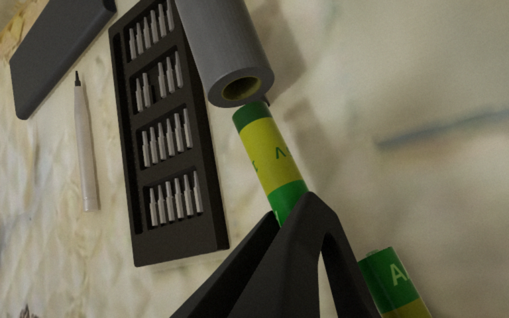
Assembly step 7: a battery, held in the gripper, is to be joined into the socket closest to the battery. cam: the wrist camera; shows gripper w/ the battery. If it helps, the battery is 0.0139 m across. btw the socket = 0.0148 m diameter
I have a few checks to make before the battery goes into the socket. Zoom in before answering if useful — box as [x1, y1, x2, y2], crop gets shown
[140, 40, 340, 240]
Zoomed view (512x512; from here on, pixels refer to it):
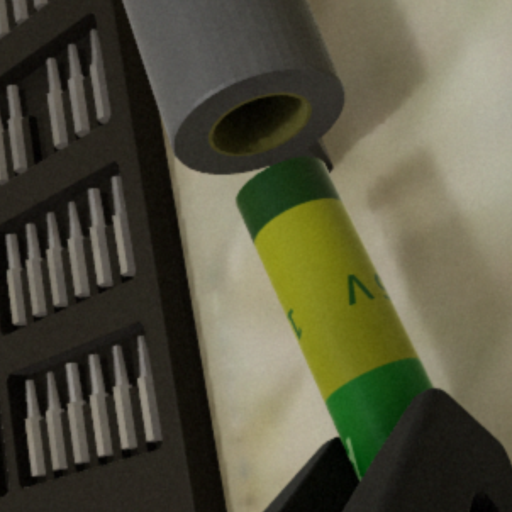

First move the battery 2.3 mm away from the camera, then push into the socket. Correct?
Not yet. Swing the battery's tail end 4° left, pivoting on its leading end. Then make that move, and guide it straight in.
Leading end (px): [280, 183]
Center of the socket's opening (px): [260, 125]
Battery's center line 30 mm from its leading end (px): [366, 368]
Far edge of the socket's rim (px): [268, 148]
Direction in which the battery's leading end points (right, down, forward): [-0.39, -0.86, 0.33]

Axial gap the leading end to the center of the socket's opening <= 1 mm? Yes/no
No
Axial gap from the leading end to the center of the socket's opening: 11.3 mm
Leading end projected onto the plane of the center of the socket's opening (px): [256, 118]
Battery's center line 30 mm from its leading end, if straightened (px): [350, 374]
